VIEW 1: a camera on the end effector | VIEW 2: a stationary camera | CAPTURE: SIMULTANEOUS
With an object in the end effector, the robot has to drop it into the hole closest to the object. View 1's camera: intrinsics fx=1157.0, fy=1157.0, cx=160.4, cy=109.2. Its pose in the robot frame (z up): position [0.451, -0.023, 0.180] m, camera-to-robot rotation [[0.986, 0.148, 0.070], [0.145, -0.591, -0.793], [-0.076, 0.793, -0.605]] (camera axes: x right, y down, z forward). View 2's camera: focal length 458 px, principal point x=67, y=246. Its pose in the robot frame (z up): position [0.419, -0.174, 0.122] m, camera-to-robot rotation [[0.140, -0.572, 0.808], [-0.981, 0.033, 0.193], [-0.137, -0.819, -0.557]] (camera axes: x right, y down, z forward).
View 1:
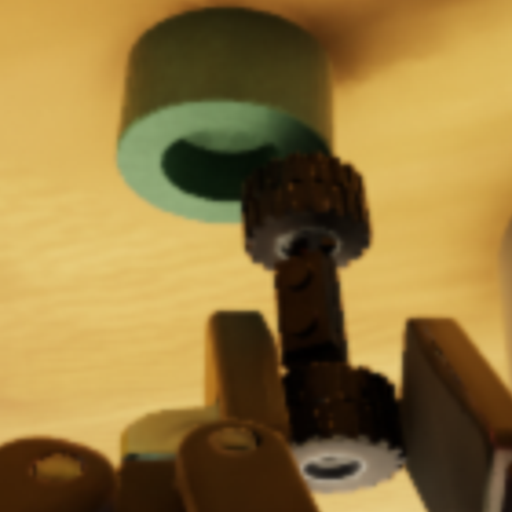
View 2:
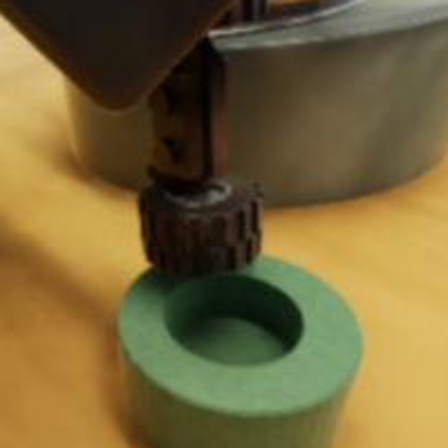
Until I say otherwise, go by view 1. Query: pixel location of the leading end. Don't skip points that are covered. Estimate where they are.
x=302, y=187
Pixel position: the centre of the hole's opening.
x=224, y=167
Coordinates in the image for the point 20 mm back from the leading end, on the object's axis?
x=313, y=291
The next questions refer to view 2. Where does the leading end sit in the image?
x=200, y=248
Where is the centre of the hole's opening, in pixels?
x=230, y=314
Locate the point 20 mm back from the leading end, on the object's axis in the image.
x=195, y=143
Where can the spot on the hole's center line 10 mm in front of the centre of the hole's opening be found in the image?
x=234, y=266
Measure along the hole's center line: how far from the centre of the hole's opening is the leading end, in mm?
4.4 mm
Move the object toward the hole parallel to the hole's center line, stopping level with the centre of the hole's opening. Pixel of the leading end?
x=199, y=267
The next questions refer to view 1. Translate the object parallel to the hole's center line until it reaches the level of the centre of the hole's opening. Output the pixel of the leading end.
x=302, y=166
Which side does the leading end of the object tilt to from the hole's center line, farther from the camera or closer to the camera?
farther
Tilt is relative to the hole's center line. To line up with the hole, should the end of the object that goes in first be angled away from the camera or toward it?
toward
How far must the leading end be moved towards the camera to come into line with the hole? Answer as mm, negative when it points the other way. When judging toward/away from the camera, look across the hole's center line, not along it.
-1.1
